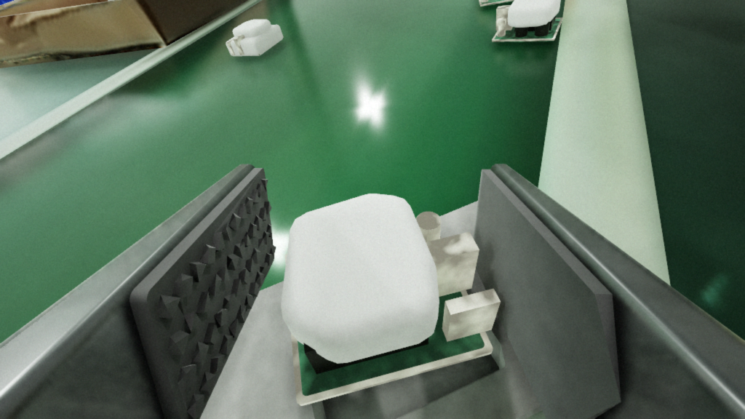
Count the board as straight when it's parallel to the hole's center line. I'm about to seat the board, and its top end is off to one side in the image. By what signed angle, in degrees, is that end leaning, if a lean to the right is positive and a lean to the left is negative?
5.2°
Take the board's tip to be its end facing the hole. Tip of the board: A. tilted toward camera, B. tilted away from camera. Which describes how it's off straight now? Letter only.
B
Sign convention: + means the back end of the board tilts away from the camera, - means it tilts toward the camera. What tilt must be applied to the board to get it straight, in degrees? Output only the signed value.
+4.8
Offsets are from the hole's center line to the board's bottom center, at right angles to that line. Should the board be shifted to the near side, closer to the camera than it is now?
Yes
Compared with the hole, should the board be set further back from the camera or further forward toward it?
Further forward
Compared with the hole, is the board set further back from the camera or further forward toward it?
Further back
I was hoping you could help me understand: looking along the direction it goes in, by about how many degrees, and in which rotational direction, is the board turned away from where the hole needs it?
7.4° clockwise
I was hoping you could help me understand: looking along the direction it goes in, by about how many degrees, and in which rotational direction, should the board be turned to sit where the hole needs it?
7.4° counterclockwise
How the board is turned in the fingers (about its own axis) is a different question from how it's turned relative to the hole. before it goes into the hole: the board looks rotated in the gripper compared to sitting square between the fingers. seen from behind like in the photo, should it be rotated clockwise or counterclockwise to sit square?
clockwise
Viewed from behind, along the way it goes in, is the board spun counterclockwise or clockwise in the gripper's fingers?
counterclockwise
